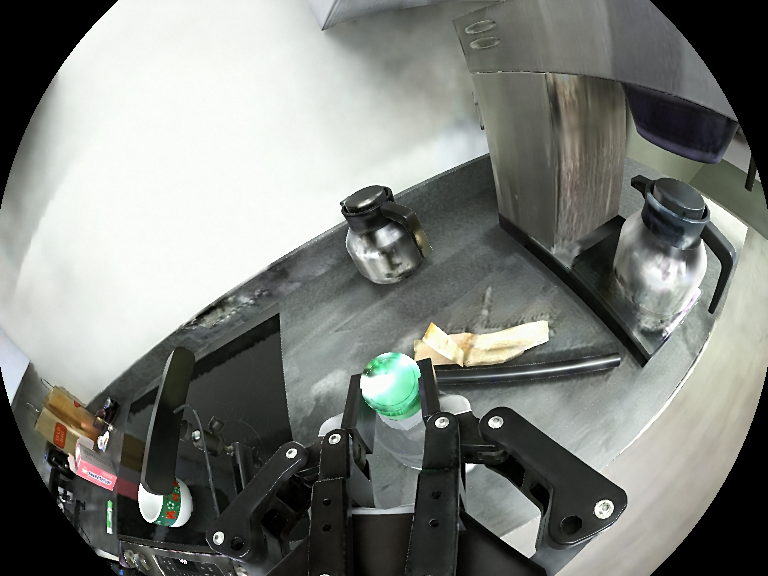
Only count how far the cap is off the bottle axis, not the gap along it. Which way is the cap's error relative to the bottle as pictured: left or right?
Right

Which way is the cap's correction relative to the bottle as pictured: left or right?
Left

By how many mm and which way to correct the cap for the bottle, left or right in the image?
4 mm left

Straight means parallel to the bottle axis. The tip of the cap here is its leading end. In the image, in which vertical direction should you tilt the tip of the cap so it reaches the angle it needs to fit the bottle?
Down

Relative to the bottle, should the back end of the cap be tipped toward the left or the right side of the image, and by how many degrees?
Toward the left side, 4 degrees

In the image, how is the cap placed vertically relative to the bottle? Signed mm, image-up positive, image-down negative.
+3 mm
